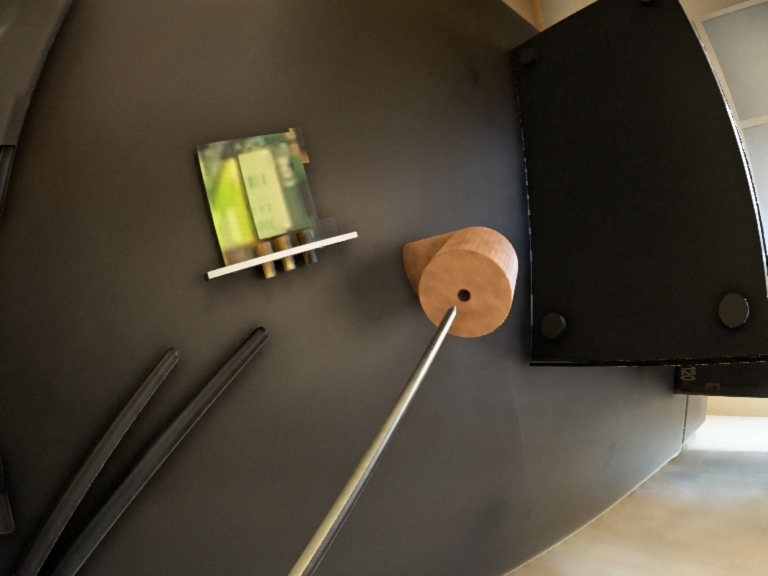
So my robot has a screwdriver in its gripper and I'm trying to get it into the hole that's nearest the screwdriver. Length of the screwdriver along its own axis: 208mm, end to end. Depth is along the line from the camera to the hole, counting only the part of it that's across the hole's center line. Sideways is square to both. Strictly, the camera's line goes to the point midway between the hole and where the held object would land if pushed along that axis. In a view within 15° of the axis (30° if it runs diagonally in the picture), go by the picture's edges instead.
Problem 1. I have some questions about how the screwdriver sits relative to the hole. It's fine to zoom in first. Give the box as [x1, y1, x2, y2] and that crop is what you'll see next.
[400, 260, 500, 360]
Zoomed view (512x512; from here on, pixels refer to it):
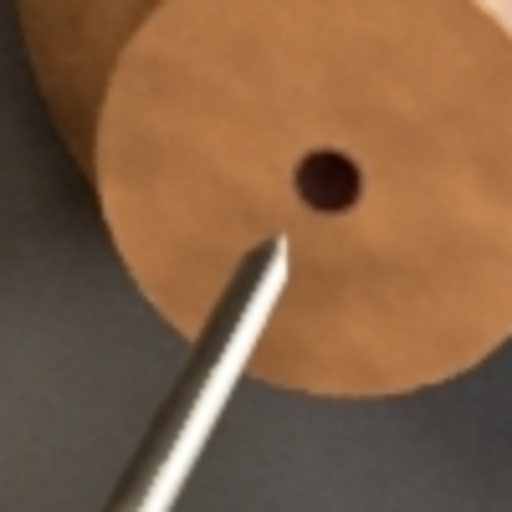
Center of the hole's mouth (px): (328, 181)
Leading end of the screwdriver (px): (278, 237)
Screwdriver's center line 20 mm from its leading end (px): (216, 357)
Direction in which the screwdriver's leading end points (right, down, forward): [0.38, -0.41, 0.83]
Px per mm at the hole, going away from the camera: 10.3
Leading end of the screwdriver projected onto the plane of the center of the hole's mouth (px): (309, 178)

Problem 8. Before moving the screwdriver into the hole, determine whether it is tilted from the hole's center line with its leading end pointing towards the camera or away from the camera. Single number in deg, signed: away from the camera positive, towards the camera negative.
-3

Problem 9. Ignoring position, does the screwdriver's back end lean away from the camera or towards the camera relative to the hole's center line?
Away
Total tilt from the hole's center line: 3°
